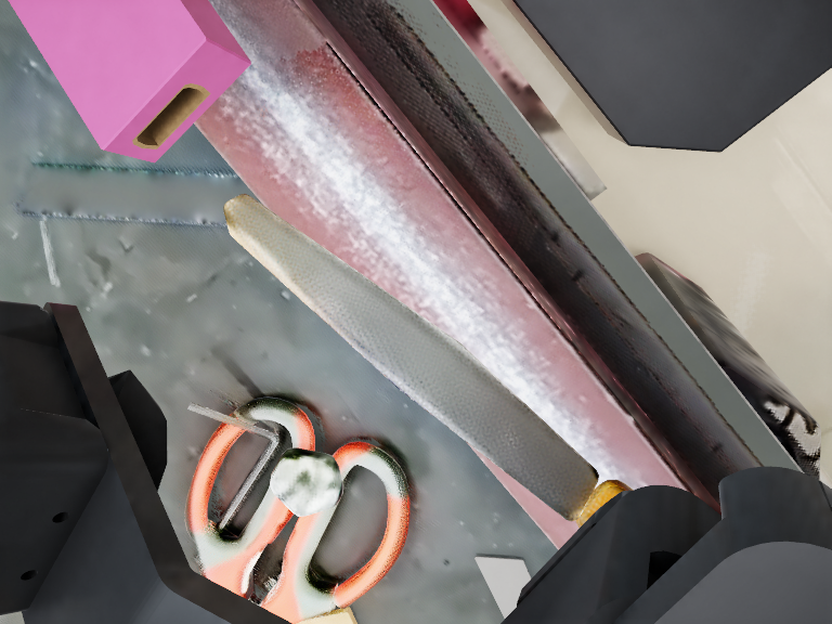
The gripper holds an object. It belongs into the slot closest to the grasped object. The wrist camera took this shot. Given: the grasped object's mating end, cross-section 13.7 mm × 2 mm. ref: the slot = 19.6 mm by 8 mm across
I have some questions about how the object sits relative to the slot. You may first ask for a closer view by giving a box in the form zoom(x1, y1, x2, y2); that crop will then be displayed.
zoom(20, 0, 450, 430)
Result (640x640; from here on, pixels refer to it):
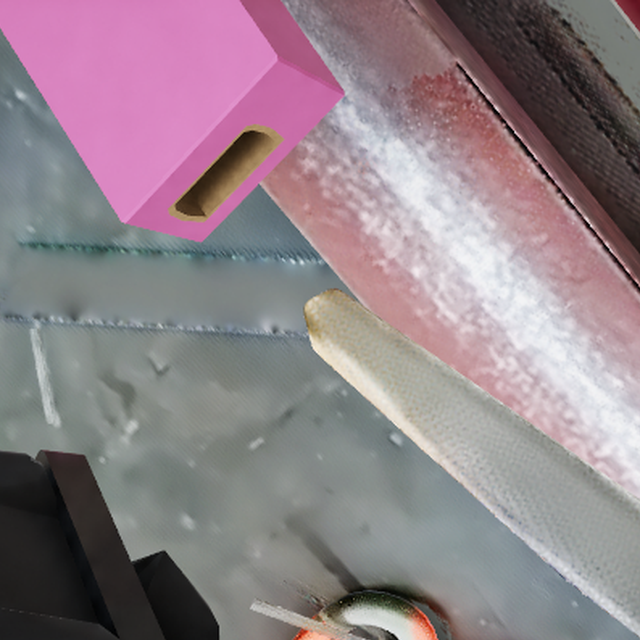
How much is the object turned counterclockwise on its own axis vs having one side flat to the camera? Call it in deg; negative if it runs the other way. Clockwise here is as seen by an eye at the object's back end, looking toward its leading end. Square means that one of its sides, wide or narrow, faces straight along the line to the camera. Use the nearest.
7
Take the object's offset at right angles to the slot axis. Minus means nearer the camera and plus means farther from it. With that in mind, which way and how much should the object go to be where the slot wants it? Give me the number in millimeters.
-2 mm
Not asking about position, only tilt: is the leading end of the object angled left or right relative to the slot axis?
left
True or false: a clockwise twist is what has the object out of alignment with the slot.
True
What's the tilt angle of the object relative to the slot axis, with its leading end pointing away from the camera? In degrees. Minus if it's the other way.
1
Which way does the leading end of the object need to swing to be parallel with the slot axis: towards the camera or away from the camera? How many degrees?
1 deg towards
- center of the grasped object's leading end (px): (309, 299)
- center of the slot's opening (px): (225, 175)
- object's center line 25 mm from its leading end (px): (424, 394)
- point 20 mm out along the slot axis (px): (288, 270)
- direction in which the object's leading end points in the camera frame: [-0.77, -0.62, 0.17]
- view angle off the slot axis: 56 deg
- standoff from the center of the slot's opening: 25 mm
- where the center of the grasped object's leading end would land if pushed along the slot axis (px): (230, 180)
